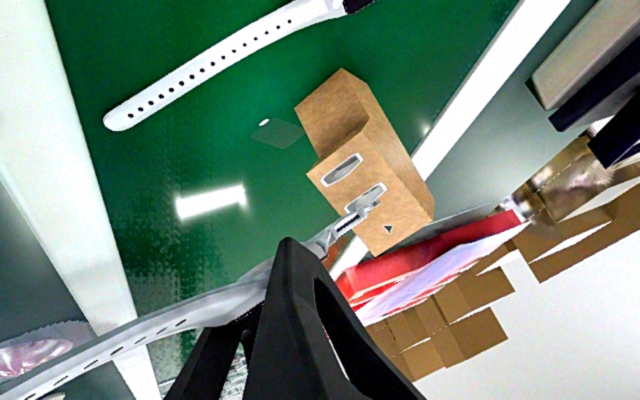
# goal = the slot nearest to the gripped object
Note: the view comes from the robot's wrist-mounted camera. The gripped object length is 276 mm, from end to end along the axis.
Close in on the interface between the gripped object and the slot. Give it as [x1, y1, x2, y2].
[280, 120, 450, 290]
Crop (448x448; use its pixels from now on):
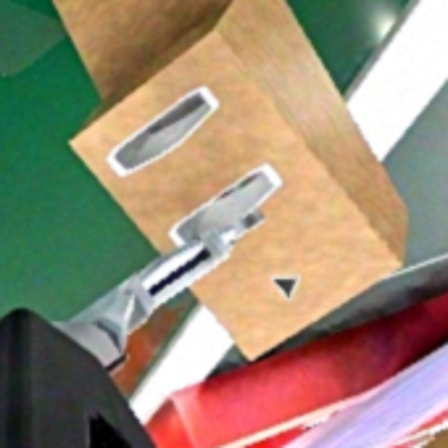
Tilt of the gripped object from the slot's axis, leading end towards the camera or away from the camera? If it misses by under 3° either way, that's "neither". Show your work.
Leading end at [225, 241]
50 mm back along its center line: [154, 282]
If it were straight, that would be at [178, 355]
The difference has a component of 52.7 px towards the camera
At about 5.21 px/mm, that's 52.7 / 5.21 = 10.1 mm
Its tail end leans asin(10.1 / 50) = 12° that way, so its leading end points away from the camera
So: away
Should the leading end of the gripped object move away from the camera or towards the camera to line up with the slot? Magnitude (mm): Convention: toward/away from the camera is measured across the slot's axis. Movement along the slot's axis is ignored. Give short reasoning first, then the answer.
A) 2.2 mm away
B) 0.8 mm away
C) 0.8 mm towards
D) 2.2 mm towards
Leading end at [225, 241], slot at [225, 210]
Gap along the axis ≈ 9.9 mm
Pushed straight in, it lands at [232, 223]
Its miss has a component of 9.7 px away from the camera
Scale that way ≈ 4.36 px/mm
Offset = 9.7 / 4.36 = 2.2 mm
So: D
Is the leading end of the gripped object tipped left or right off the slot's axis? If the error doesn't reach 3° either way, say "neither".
right
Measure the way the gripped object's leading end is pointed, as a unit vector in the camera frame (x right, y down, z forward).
[0.32, -0.12, 0.94]
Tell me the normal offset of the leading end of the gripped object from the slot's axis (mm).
3.2
